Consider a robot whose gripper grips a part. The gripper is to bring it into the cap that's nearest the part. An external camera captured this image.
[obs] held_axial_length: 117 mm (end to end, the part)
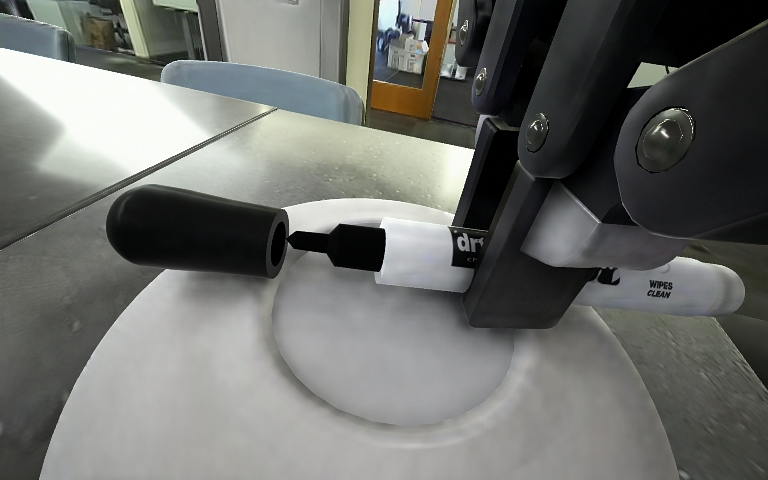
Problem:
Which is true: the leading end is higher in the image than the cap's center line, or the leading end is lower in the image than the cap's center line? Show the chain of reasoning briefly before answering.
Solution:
Leading end at (285, 238), cap at (278, 243)
Gap along the axis ≈ 3.0 mm
Pushed straight in, it lands at (271, 236)
Its miss has a component of 6.3 px toward the top of the picture
Scale that way ≈ 4.48 px/mm
Offset = 6.3 / 4.48 = 1.4 mm
Answer: higher
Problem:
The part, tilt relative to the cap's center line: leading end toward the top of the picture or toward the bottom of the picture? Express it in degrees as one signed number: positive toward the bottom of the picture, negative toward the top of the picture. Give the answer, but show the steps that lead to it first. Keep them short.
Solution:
Leading end at (285, 238)
50 mm back along its center line: (497, 264)
If it were straight, that would be at (513, 272)
The difference has a component of 6.4 px toward the top of the picture
At about 4.33 px/mm, that's 6.4 / 4.33 = 1.5 mm
Its back end leans asin(1.5 / 50) = 2° that way, so its leading end points toward the bottom of the picture
Answer: 2
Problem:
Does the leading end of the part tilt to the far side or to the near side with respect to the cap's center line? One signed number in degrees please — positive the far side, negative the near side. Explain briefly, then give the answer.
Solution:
If it were straight, the part would be seen about 75° from end-on
It's seen about 84° from end-on
Its back end leans 84 - 75 = 9° to the far side, so its leading end points to the near side
Answer: -9
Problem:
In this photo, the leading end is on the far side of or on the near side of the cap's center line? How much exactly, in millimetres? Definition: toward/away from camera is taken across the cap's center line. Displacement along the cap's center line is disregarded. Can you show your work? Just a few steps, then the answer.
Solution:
Leading end at (285, 238), cap at (278, 243)
Gap along the axis ≈ 3.0 mm
Pushed straight in, it lands at (271, 236)
Its miss has a component of 8.0 px to the near side
Scale that way ≈ 1.34 px/mm
Offset = 8.0 / 1.34 = 6.0 mm
Answer: near side, 6.0 mm
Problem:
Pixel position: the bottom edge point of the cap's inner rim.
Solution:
(274, 266)
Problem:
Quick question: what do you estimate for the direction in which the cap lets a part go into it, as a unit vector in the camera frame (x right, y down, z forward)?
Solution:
[-0.99, -0.15, -0.02]
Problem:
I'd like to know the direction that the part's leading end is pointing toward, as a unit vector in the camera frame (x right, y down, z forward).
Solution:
[-0.97, -0.12, -0.19]
